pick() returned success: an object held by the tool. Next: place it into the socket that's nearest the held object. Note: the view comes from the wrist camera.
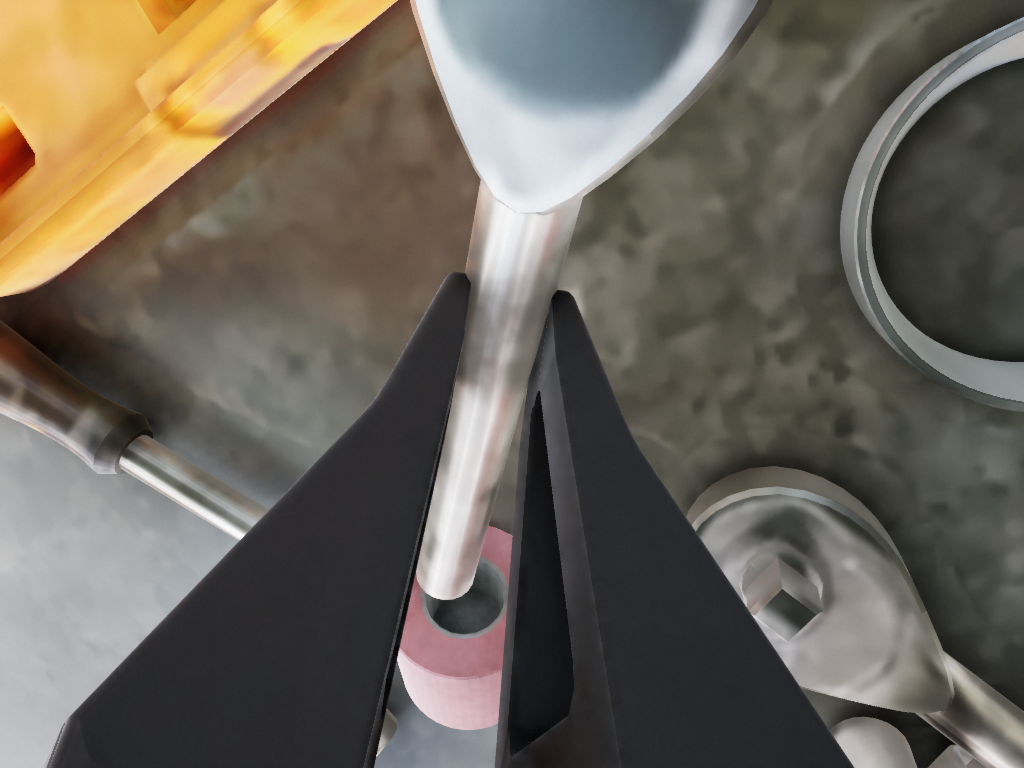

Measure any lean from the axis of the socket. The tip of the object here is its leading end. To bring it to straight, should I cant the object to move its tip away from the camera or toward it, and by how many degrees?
Tip away from the camera, 5°

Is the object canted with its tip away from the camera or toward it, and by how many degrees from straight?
Tip toward the camera, 5°

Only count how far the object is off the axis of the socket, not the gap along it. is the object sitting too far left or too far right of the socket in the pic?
too far left

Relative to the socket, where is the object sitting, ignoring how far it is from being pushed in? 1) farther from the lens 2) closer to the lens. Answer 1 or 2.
1

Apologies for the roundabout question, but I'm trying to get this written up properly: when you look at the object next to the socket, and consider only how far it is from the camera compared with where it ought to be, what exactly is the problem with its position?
It's too far from the camera

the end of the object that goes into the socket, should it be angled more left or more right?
right

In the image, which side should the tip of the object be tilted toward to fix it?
Right

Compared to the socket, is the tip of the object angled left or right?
Left.
